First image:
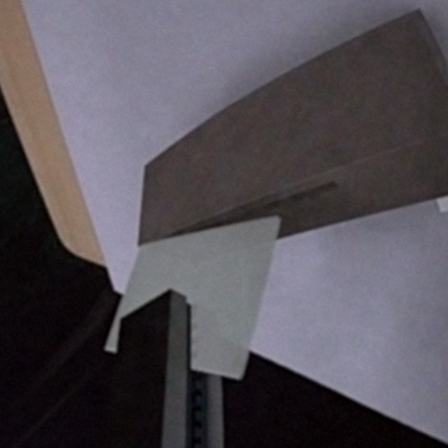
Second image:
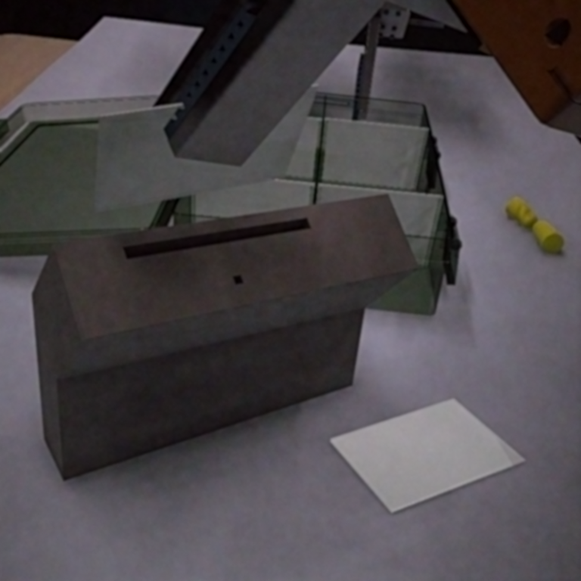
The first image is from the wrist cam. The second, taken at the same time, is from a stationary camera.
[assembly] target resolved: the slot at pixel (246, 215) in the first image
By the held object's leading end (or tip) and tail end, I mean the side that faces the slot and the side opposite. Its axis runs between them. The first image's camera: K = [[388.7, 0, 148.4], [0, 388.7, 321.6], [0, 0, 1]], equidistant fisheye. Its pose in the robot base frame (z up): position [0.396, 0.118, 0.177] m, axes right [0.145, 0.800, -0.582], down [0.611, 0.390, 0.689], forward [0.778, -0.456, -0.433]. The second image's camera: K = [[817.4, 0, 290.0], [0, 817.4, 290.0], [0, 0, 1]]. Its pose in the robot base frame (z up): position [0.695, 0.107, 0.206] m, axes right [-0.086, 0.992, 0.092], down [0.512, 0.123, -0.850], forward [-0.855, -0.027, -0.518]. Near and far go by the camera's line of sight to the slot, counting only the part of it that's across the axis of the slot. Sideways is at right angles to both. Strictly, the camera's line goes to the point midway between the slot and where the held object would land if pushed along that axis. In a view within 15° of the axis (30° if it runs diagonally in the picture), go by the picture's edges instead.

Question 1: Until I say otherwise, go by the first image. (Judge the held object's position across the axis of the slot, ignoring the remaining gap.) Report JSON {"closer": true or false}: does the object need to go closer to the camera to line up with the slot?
{"closer": false}
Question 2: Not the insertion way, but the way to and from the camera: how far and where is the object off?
2.9 mm too close to the camera
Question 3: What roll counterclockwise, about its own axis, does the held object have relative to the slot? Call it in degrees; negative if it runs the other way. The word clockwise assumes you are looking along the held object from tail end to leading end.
-1
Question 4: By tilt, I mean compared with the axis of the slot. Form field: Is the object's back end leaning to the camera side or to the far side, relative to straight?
The back end leans 3° to the camera side.
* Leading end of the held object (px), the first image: [197, 232]
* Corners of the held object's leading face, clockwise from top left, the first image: [140, 245], [278, 214], [281, 217], [143, 246]
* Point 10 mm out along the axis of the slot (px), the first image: [246, 244]
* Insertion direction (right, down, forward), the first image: [0.07, -0.99, 0.15]
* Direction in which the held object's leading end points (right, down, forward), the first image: [0.29, -0.94, 0.16]
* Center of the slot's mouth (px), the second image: [223, 237]
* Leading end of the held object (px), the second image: [194, 193]
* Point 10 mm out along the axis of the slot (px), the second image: [234, 223]
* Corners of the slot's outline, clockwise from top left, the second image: [122, 246], [307, 217], [311, 228], [126, 259]
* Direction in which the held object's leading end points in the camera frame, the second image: [-0.25, 0.52, 0.81]
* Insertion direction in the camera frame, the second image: [-0.42, 0.37, 0.83]
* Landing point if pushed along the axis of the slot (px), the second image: [186, 204]
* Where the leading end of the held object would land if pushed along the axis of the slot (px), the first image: [198, 209]
